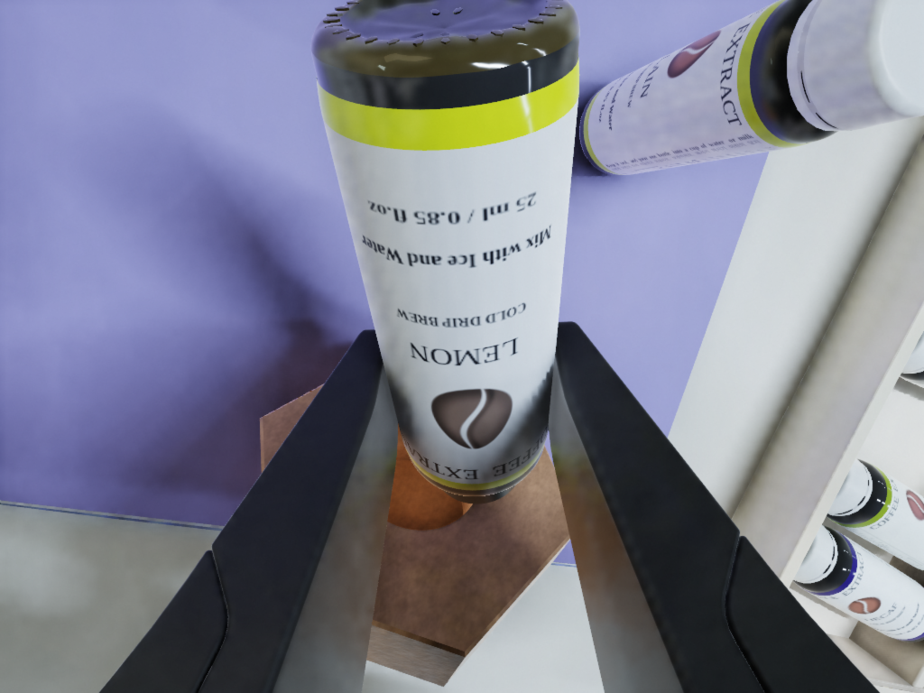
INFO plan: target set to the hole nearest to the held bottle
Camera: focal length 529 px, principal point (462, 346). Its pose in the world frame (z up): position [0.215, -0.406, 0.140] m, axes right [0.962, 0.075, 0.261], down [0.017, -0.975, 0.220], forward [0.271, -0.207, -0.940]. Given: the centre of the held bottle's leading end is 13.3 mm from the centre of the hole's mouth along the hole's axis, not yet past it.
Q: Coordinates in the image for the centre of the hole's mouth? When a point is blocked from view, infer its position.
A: (419, 470)
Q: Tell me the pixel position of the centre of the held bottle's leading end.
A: (477, 462)
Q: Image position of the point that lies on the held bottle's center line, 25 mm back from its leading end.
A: (470, 367)
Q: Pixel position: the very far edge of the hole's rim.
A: (437, 423)
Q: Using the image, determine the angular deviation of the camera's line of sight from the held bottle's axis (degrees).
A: 32
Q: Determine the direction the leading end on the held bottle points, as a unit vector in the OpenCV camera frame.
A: [0.06, 0.70, 0.71]
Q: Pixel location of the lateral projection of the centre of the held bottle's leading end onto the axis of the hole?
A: (430, 431)
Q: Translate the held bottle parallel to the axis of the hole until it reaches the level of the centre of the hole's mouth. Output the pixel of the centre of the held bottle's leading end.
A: (462, 499)
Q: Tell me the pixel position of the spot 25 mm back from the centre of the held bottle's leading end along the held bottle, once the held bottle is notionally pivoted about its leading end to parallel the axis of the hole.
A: (516, 369)
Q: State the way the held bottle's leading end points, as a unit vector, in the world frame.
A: [0.26, -0.83, -0.49]
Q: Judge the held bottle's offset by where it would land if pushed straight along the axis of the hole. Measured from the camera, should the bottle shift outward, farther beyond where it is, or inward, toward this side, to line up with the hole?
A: Outward
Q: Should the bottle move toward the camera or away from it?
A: away
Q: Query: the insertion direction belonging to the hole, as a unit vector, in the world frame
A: [0.00, -0.83, -0.55]
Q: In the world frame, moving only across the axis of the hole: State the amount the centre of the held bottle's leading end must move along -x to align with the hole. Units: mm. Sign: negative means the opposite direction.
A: 7.7
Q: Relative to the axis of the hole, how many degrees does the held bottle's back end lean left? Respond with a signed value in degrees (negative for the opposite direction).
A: 15
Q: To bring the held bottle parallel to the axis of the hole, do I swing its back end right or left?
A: right
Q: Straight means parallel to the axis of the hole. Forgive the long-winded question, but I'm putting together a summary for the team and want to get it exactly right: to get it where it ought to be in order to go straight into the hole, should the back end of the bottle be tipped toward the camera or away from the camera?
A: Away
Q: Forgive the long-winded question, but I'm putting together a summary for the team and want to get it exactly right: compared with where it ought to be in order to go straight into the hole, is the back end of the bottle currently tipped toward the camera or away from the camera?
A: Toward
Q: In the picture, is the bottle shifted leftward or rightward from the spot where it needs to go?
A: It's shifted rightward.
